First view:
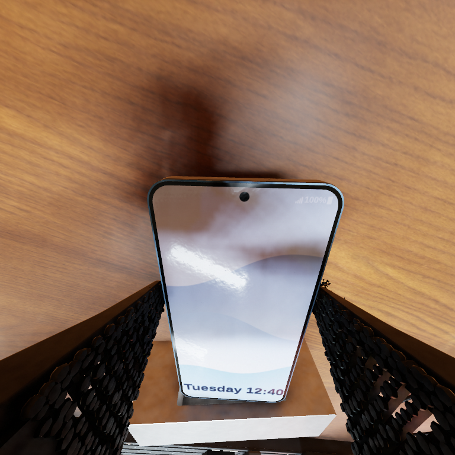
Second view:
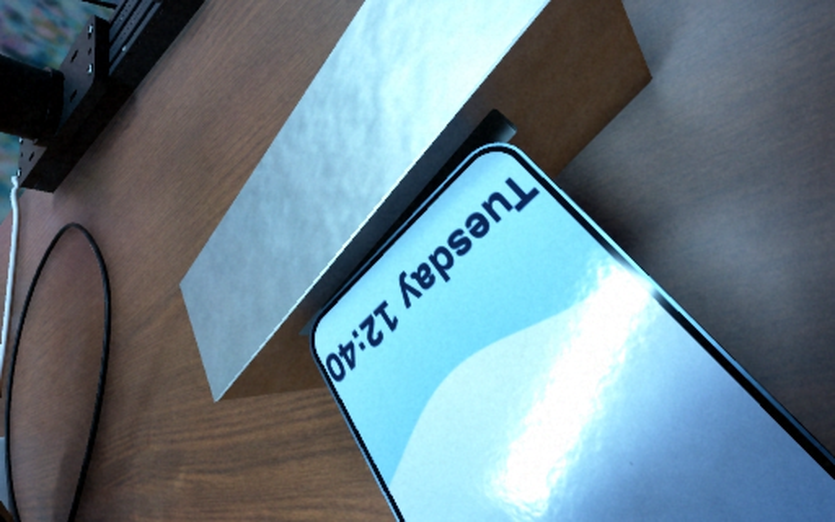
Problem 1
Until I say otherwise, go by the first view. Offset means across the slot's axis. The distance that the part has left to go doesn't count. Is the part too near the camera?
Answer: Yes
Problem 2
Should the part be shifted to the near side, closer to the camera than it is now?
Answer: No
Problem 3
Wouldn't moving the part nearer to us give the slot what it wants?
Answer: No
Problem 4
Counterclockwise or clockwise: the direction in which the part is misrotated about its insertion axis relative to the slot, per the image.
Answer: clockwise
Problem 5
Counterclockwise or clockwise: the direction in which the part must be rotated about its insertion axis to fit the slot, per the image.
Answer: counterclockwise
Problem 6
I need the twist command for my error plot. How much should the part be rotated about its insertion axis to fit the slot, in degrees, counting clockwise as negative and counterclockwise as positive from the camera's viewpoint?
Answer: 5°
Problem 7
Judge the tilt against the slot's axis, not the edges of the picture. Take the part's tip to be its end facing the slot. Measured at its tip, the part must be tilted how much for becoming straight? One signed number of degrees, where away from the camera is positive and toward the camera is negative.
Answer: +4°
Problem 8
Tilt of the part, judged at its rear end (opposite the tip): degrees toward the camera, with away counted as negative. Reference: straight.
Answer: -4°
